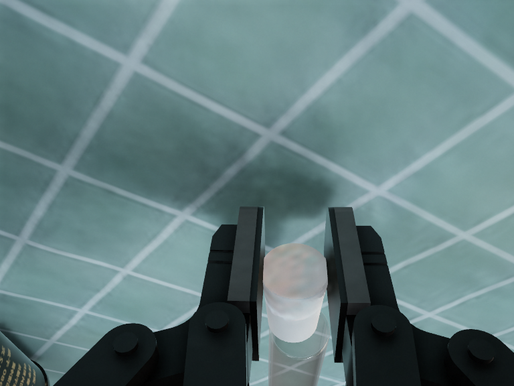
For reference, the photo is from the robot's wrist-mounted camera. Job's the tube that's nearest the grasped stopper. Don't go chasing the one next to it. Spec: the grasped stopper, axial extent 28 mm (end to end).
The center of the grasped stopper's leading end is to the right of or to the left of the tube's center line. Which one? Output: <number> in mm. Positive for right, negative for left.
-2.5
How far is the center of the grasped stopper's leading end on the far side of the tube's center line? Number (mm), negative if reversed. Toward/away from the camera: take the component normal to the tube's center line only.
1.5
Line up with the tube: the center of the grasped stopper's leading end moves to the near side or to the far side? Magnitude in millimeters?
1.5 mm to the near side
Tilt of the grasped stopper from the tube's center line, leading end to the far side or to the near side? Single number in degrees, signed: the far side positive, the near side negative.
-7.5
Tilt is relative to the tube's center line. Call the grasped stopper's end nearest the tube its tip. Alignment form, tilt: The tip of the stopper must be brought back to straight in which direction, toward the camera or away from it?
The tip must be brought back 7.5° away from the camera.
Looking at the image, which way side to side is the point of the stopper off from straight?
Right
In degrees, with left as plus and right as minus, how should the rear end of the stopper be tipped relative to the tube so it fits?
-1.7°
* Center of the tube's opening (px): (299, 329)
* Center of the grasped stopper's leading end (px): (292, 321)
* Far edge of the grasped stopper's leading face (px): (295, 300)
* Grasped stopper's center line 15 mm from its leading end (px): (293, 294)
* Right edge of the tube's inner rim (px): (327, 333)
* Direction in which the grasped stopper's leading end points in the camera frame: [0.02, 0.70, 0.71]
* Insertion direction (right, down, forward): [0.02, 0.60, 0.80]
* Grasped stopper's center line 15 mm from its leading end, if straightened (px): (294, 300)
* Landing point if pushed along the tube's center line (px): (292, 323)
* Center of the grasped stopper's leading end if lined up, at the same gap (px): (299, 326)
